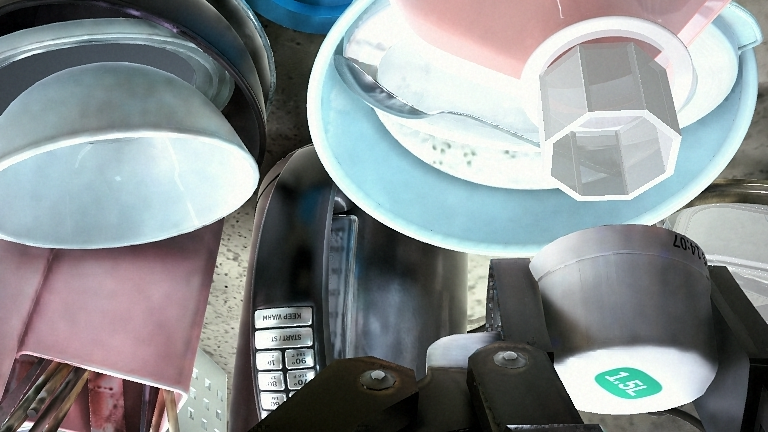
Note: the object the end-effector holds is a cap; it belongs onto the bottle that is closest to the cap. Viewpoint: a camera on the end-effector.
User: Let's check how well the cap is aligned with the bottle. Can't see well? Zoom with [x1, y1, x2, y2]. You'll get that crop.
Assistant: [358, 0, 768, 410]
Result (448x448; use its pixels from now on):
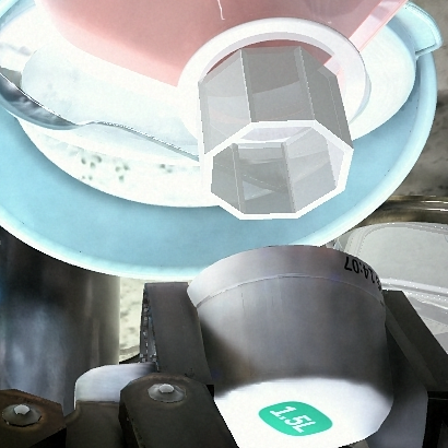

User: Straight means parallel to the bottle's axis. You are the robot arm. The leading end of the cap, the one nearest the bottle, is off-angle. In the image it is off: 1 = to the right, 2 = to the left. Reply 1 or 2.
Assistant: 1

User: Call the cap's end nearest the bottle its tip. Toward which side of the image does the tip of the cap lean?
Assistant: Right

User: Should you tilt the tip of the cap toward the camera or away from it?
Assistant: away

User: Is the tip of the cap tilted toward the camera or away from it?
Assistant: toward

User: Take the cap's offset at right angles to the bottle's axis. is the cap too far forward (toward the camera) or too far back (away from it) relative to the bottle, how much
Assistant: too far back, 11.4 mm

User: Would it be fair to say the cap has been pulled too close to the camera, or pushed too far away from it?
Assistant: pushed

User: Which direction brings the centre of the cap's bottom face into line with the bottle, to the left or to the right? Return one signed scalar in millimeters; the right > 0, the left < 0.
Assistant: +2.1

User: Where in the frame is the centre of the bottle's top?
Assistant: [275, 173]

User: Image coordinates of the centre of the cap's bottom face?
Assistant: [281, 295]

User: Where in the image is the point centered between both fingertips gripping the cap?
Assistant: [265, 338]

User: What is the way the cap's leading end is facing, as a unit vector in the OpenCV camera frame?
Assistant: [0.05, -0.83, 0.55]

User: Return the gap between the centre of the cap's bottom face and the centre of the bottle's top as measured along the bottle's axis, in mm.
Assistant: 16.8 mm

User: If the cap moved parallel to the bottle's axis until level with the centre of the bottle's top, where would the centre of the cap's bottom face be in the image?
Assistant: [269, 218]

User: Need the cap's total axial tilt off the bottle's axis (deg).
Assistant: 6°
